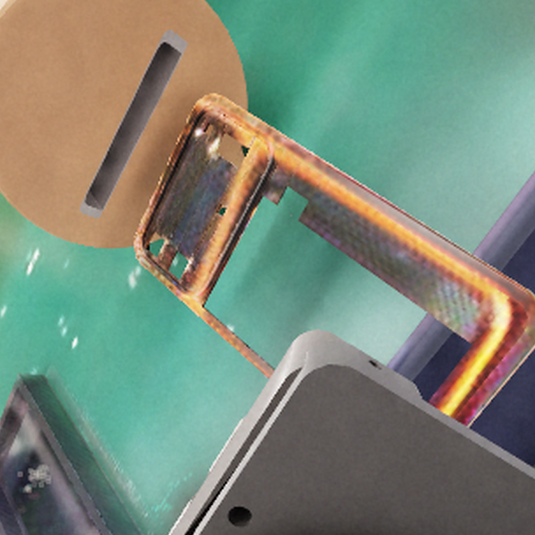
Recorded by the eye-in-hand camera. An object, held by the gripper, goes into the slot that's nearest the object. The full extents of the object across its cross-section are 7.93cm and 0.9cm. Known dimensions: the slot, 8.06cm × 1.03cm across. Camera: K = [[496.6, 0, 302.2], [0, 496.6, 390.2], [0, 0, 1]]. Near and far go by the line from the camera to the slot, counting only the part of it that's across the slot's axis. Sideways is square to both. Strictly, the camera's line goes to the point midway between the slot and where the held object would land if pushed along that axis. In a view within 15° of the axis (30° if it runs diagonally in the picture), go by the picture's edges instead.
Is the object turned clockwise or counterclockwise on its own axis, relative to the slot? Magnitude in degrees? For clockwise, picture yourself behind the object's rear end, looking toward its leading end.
Clockwise, 1°
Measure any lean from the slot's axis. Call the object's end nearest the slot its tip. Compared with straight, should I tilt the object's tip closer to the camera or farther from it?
Farther from the camera.
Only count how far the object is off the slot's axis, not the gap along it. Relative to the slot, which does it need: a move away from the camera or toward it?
toward
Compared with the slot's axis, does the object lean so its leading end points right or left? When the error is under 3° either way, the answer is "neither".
Left
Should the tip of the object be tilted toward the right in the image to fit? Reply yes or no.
yes
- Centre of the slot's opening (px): (129, 132)
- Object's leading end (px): (168, 175)
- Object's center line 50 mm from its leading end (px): (242, 232)
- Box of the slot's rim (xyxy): [82, 39, 181, 210]
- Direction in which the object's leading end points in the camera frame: [-0.70, -0.62, 0.35]
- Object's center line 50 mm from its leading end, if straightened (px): (221, 240)
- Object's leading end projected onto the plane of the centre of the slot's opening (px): (142, 143)
